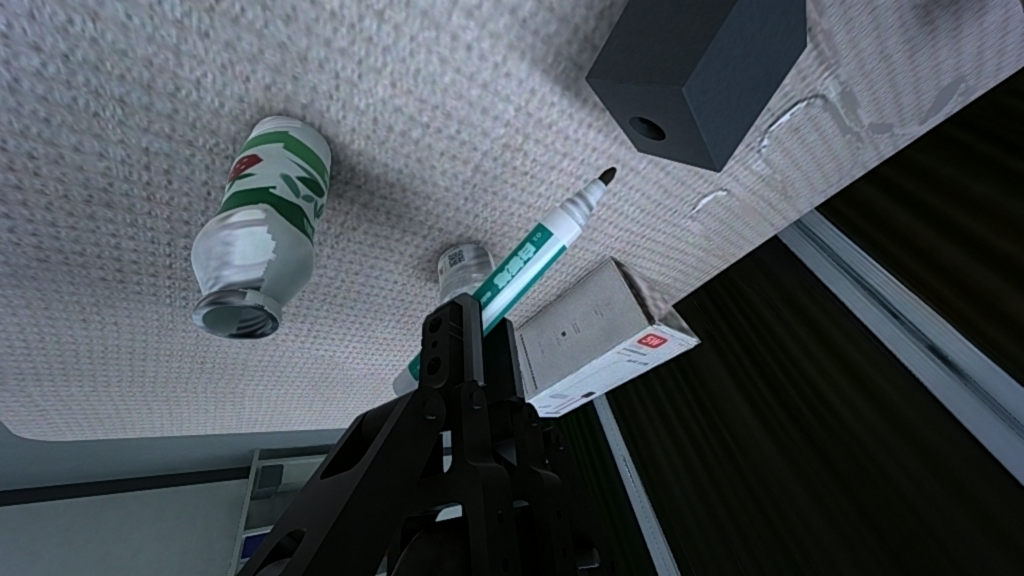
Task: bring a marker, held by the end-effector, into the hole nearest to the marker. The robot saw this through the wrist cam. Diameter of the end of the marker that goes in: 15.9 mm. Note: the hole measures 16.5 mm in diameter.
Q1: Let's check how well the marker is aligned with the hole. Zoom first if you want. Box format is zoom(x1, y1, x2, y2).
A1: zoom(460, 10, 720, 270)
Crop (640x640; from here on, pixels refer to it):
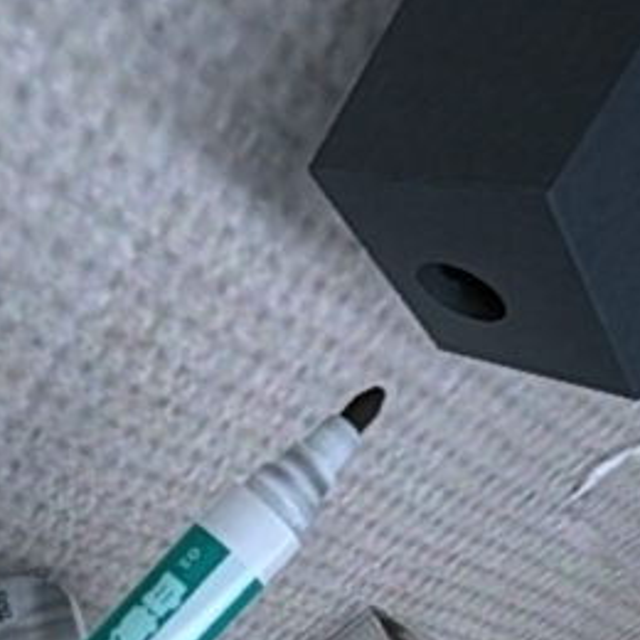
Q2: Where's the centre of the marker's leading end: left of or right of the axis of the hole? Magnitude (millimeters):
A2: Left, 2.6 mm
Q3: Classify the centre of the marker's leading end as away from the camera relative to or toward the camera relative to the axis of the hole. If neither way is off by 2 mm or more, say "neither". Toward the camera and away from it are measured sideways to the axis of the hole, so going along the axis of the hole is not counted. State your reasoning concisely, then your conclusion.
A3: Leading end at (382, 389), hole at (460, 293)
Gap along the axis ≈ 21.1 mm
Pushed straight in, it lands at (458, 265)
Its miss has a component of 22.8 px toward the camera
Scale that way ≈ 2.67 px/mm
Offset = 22.8 / 2.67 = 8.5 mm
So: Toward
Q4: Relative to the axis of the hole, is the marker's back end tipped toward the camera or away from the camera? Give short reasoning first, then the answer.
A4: If it were straight, the marker would be seen about 76° from end-on
It's seen about 71° from end-on
Its back end leans 76 - 71 = 5° toward the camera, so its leading end points away from the camera
So: Toward
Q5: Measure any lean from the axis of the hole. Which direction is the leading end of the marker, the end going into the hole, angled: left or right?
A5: right
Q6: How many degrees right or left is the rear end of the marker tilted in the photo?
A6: 12° left.
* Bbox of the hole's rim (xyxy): [415, 262, 505, 321]
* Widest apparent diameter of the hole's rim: 100 px
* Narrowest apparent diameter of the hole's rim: 41 px
